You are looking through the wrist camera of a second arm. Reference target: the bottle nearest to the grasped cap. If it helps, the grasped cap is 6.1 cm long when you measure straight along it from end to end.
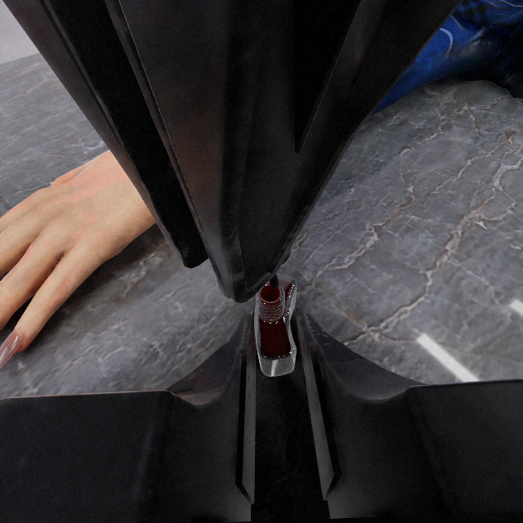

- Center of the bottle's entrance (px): (270, 293)
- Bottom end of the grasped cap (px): (274, 284)
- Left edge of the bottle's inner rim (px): (260, 294)
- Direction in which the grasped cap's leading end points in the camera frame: [0.13, 0.53, 0.84]
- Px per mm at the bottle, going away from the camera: 2.2
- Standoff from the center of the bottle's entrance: 2 mm
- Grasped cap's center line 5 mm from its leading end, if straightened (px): (274, 277)
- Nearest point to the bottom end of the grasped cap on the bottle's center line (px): (269, 290)
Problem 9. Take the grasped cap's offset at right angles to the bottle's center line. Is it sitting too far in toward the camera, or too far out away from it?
Too far out away from it
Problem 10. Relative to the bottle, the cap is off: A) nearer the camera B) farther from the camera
B
